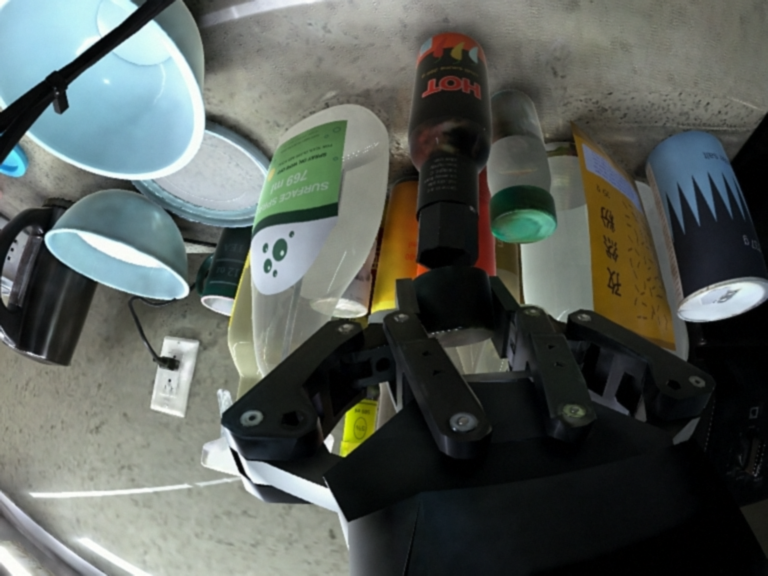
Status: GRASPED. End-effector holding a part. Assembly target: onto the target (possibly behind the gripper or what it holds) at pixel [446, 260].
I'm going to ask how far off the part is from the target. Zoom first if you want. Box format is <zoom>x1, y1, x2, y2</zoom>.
<zoom>350, 200, 510, 360</zoom>
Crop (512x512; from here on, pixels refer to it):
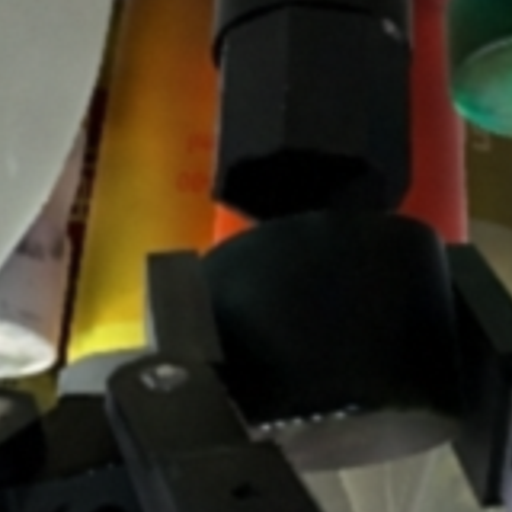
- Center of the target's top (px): (308, 192)
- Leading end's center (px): (319, 261)
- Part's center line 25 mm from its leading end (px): (340, 441)
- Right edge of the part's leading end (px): (444, 248)
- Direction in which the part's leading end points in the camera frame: [-0.05, -0.93, 0.36]
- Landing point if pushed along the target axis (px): (321, 187)
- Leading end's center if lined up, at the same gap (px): (305, 265)
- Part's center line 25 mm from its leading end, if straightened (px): (310, 441)
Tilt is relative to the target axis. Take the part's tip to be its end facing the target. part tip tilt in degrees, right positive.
-9
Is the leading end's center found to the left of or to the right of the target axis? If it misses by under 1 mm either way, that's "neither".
Right
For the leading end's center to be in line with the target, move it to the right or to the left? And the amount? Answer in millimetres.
Left, 1.8 mm
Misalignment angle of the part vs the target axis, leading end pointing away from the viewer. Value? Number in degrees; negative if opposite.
-1
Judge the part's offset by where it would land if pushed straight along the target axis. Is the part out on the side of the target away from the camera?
No
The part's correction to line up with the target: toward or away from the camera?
Away
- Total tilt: 9°
